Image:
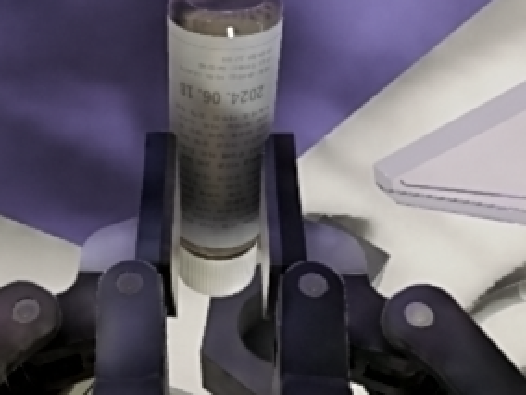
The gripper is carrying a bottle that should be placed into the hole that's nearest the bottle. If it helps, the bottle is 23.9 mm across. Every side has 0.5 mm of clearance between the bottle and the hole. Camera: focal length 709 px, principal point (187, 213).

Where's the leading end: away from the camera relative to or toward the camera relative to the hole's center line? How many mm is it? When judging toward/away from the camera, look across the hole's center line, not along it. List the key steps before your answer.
Leading end at (215, 270), hole at (278, 324)
Gap along the axis ≈ 26.4 mm
Pushed straight in, it lands at (216, 313)
Its miss has a component of 6.5 px away from the camera
Scale that way ≈ 3.01 px/mm
Offset = 6.5 / 3.01 = 2.2 mm
Answer: Away, 2.2 mm
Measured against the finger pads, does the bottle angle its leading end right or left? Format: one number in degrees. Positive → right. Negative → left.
-1
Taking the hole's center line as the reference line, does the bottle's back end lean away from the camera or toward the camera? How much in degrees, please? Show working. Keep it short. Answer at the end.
Leading end at (215, 270)
50 mm back along its center line: (221, 111)
If it were straight, that would be at (213, 154)
The difference has a component of 49.0 px away from the camera
At about 3.44 px/mm, that's 49.0 / 3.44 = 14.2 mm
Its back end leans asin(14.2 / 50) = 16° that way, so its leading end points toward the camera
Answer: Away, 16°
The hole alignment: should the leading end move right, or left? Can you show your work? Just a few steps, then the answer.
Leading end at (215, 270), hole at (278, 324)
Gap along the axis ≈ 26.4 mm
Pushed straight in, it lands at (216, 313)
Its miss has a component of 62.6 px left
Scale that way ≈ 3.32 px/mm
Offset = 62.6 / 3.32 = 18.9 mm
Answer: Right
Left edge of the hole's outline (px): (237, 321)
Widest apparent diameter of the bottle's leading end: 77 px
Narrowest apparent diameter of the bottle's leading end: 53 px
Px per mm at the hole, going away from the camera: 3.0
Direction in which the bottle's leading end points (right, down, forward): [0.00, 0.78, 0.63]
